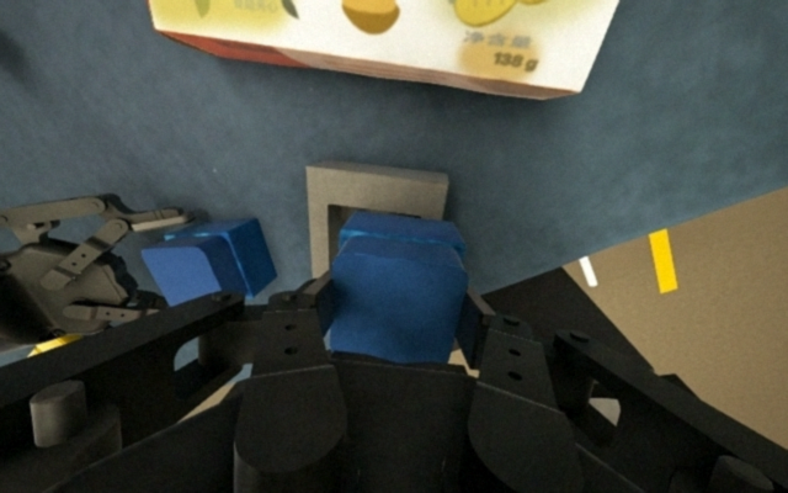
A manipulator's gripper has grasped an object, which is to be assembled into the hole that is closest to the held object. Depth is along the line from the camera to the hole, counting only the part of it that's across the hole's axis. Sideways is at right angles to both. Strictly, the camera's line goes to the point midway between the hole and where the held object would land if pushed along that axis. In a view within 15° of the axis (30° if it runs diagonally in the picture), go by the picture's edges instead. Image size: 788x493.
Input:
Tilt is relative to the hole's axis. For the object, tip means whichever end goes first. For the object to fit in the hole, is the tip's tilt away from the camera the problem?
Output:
Yes

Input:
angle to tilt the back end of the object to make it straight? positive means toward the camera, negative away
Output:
-5°

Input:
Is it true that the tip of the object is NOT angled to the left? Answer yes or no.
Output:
no

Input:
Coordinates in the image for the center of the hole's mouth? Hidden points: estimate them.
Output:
[371, 252]

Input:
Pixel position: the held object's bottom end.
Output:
[398, 262]

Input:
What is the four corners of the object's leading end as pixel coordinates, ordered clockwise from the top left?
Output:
[353, 210], [454, 222], [436, 306], [349, 296]

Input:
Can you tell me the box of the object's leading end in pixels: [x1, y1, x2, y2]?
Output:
[349, 210, 454, 306]

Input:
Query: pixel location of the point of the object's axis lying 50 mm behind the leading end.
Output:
[395, 305]

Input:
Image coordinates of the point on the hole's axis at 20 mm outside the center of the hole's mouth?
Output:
[363, 266]

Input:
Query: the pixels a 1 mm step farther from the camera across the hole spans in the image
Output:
1.2

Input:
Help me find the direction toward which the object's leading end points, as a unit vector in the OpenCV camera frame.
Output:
[0.04, -0.37, 0.93]

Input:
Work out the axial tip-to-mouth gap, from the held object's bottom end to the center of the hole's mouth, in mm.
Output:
9.1 mm

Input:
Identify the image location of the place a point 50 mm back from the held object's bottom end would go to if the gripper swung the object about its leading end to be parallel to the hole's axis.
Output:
[383, 308]

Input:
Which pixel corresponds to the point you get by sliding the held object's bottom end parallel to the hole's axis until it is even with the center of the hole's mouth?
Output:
[400, 256]

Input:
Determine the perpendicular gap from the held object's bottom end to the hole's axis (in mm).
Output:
21.2 mm
